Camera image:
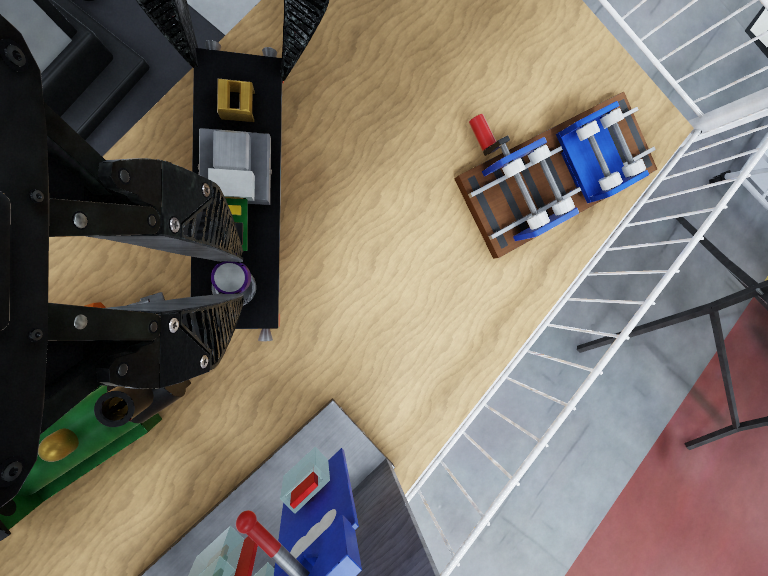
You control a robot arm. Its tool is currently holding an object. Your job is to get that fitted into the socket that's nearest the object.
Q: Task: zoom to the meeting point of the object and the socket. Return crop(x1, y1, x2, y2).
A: crop(180, 210, 280, 310)
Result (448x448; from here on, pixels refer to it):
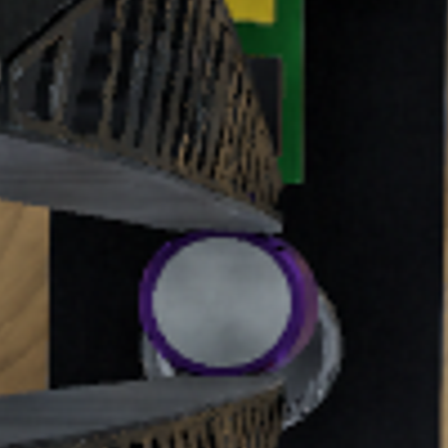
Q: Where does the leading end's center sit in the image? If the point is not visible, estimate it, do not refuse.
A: (239, 303)
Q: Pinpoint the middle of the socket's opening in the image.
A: (239, 345)
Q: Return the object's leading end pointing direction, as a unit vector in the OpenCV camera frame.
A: [-0.18, -0.01, 0.98]
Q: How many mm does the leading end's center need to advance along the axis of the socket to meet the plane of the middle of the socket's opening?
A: Hard to tell from nearly end-on: roughly 0 to 23 mm. A side view would help.
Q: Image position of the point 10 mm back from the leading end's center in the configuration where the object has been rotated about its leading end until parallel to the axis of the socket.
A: (222, 302)
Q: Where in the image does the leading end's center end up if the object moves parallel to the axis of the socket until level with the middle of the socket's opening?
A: (258, 304)
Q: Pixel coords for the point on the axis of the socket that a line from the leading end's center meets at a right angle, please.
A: (219, 346)
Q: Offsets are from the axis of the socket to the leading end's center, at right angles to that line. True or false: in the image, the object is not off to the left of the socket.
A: True
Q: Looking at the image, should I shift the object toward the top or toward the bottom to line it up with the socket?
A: Shift it toward the bottom of the image.
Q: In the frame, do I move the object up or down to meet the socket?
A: down
